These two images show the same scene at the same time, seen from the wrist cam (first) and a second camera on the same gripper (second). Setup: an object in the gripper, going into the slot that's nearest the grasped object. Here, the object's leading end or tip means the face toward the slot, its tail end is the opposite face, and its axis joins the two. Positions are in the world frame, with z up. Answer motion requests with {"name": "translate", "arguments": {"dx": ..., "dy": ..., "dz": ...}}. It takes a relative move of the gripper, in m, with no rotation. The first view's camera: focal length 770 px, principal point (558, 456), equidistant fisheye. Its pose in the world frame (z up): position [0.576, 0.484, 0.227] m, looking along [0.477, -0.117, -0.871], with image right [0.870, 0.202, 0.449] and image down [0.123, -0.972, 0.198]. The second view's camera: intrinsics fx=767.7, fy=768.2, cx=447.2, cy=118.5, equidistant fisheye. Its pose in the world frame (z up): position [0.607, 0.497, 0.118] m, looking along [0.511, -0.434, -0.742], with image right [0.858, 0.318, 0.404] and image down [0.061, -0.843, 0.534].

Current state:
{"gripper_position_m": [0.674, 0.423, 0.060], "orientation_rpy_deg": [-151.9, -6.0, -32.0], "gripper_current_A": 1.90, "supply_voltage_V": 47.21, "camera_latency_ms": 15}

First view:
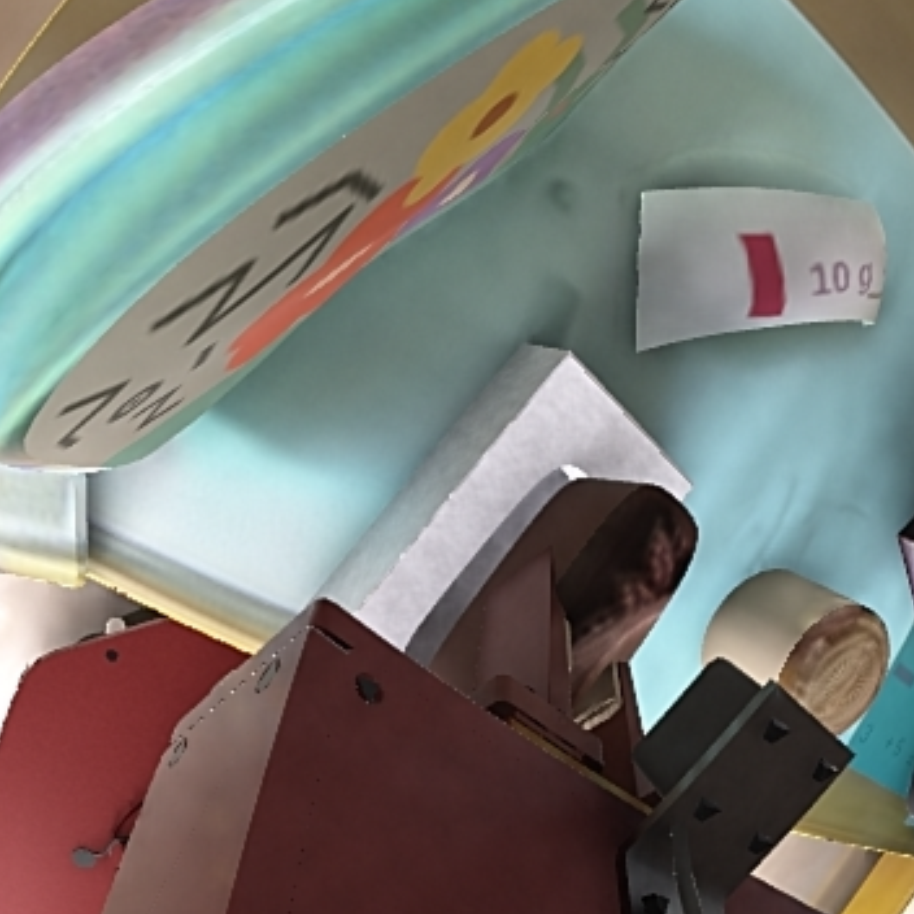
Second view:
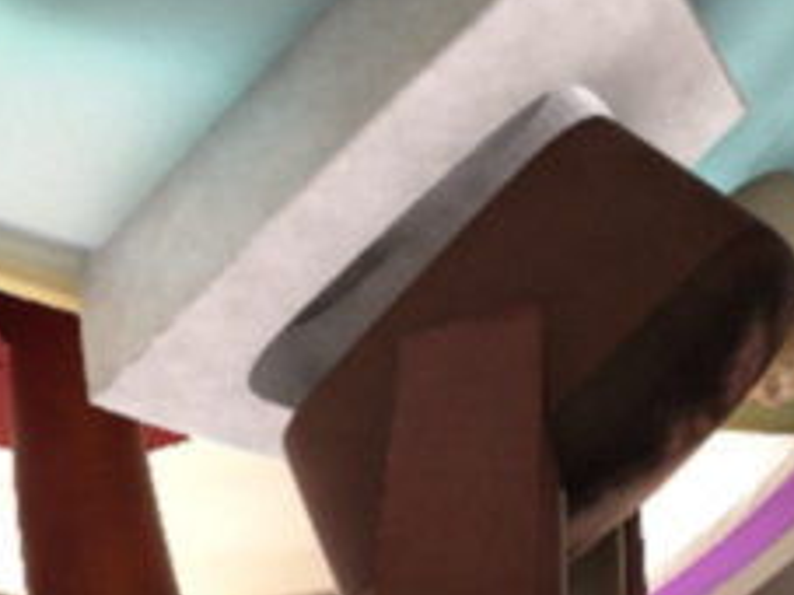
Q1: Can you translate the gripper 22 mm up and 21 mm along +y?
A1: {"name": "translate", "arguments": {"dx": 0.000, "dy": 0.021, "dz": 0.022}}
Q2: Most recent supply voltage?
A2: 47.21 V
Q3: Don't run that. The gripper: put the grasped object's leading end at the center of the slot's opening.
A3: {"name": "translate", "arguments": {"dx": -0.002, "dy": 0.001, "dz": -0.011}}
